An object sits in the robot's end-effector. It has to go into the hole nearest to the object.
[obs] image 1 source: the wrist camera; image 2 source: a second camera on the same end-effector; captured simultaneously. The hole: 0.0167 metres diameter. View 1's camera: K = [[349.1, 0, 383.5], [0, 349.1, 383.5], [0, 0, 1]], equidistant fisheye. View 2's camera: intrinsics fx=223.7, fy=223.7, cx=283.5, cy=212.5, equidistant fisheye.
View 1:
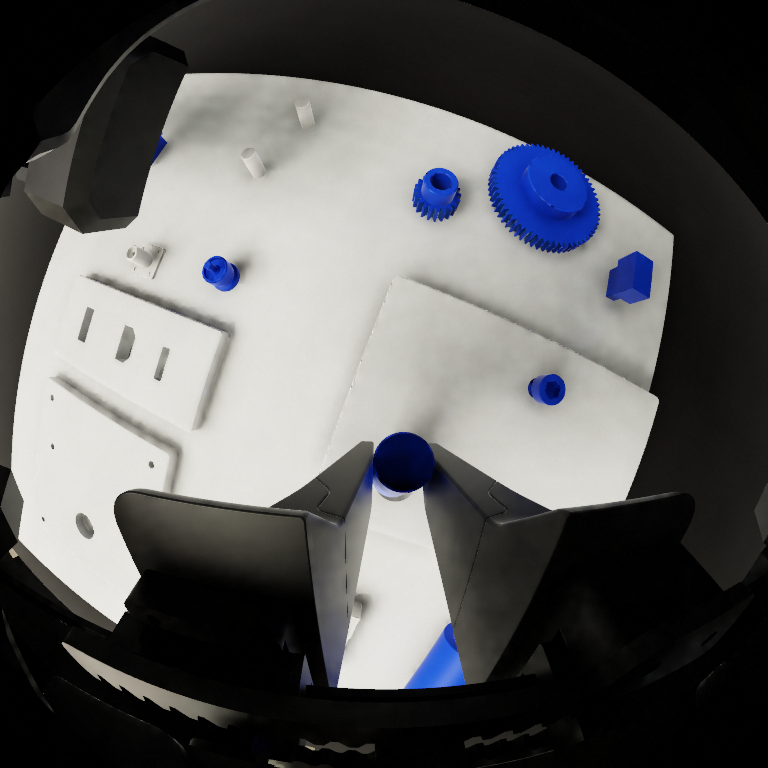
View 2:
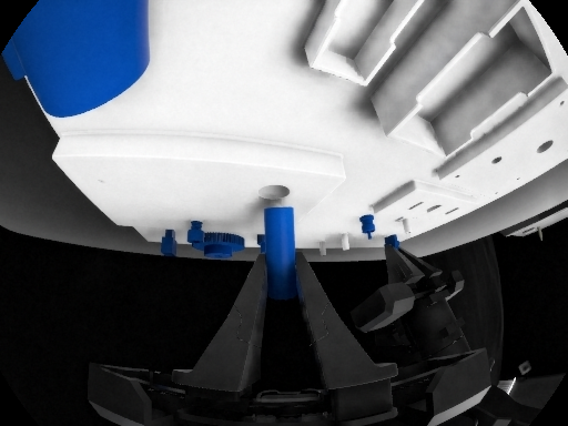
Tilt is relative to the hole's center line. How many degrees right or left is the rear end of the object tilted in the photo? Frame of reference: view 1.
4° right.

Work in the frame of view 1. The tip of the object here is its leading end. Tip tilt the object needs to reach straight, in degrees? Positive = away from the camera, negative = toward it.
-20°

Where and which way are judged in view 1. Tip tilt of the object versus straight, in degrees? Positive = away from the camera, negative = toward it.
+20°

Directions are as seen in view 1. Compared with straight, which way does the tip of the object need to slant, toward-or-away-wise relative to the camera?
Toward the camera

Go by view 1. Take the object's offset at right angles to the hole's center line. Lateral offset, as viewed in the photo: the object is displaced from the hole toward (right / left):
Left

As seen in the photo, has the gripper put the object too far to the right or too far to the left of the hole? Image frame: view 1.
It has put it too far to the left.

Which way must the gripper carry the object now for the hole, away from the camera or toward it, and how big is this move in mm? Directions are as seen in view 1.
Away from the camera, 4.6 mm.

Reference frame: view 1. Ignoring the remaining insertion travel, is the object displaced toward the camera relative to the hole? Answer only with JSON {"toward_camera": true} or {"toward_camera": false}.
{"toward_camera": true}
